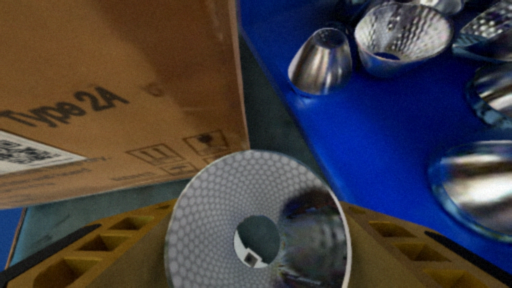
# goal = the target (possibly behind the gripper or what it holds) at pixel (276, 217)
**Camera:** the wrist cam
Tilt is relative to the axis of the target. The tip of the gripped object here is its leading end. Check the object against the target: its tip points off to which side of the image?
Left

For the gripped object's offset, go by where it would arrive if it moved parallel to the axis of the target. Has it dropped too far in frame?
Yes

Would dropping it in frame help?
No

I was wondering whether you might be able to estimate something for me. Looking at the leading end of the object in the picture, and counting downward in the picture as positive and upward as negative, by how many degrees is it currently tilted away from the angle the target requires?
+10.0°

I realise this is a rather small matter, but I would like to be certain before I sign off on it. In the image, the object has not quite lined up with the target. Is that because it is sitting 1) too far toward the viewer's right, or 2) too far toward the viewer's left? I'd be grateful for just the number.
2

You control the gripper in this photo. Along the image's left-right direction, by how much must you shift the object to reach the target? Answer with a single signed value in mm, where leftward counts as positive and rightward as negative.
-14.2 mm
